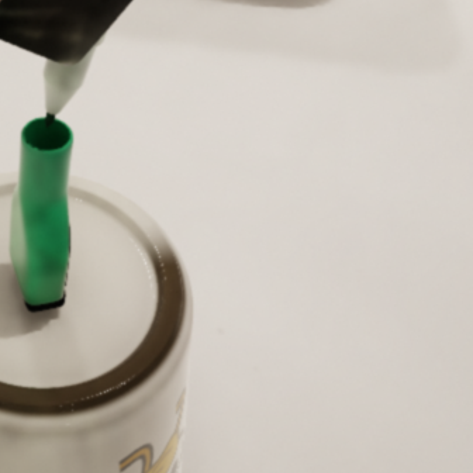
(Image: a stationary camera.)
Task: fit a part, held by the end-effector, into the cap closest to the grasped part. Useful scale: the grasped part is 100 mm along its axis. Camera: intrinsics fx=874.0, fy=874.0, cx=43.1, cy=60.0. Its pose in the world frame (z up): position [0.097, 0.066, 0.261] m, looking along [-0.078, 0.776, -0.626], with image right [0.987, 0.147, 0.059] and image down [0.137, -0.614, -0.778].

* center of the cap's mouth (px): x=47, y=134
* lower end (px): x=46, y=127
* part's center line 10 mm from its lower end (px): x=58, y=91
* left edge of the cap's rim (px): x=24, y=132
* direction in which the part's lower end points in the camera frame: [-0.23, 0.77, 0.60]
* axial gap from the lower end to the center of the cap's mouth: 1 mm
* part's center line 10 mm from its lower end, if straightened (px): x=49, y=90
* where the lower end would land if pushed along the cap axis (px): x=46, y=133

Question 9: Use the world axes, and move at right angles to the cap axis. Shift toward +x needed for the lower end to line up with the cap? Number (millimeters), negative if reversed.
0

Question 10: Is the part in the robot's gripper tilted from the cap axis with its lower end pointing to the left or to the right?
left

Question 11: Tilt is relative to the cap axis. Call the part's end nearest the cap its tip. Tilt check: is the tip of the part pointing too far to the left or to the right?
left

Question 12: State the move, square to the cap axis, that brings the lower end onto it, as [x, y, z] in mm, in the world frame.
[0.2, -0.2, 0.0]

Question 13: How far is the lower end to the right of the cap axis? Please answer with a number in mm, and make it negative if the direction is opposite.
0

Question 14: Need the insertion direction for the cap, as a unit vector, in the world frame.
[0.00, 0.00, -1.00]

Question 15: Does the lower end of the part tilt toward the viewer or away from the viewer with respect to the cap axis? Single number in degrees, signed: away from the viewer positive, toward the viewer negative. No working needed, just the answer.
-1.4

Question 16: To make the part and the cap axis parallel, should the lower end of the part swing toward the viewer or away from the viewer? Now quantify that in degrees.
away, 1.4 degrees
